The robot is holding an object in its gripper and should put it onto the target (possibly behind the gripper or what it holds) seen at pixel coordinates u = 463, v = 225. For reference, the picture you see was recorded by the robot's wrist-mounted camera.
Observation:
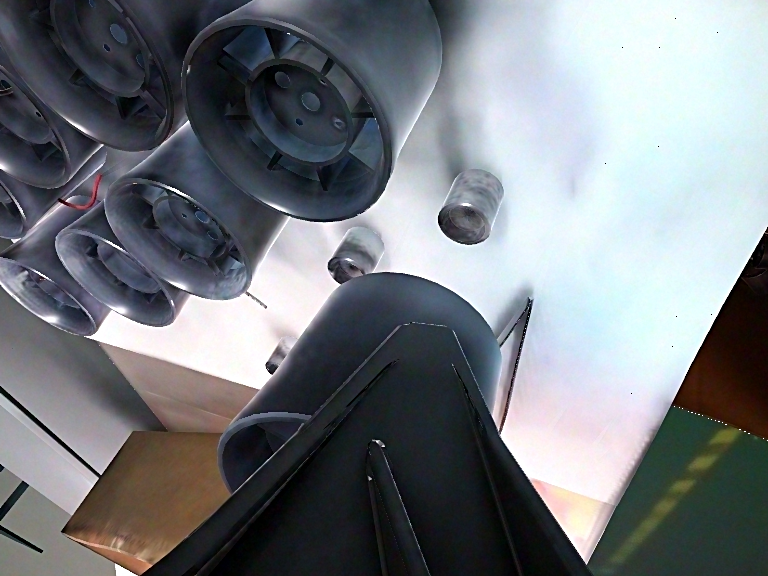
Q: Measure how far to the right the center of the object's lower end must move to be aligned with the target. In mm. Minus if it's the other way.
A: 1.0

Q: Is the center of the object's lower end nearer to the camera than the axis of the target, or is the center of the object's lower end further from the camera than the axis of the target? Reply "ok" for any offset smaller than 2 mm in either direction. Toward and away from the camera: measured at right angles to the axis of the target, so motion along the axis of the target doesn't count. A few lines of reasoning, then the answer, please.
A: Leading end at [406, 349], target at [463, 225]
Gap along the axis ≈ 49.4 mm
Pushed straight on, it lands at [456, 233]
Its miss has a component of 10.4 px further from the camera
Scale that way ≈ 2.23 px/mm
Offset = 10.4 / 2.23 = 4.7 mm
So: further

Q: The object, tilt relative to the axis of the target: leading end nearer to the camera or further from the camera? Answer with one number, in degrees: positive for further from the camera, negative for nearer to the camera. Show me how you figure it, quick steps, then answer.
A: If it were straight, the object would be seen about 57° from end-on
It's seen about 46° from end-on
Its rear end leans 57 - 46 = 11° nearer to the camera, so its leading end points further from the camera
So: 11
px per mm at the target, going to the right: 3.1
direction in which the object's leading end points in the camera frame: [0.32, -0.58, 0.75]
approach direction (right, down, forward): [0.36, -0.71, 0.61]
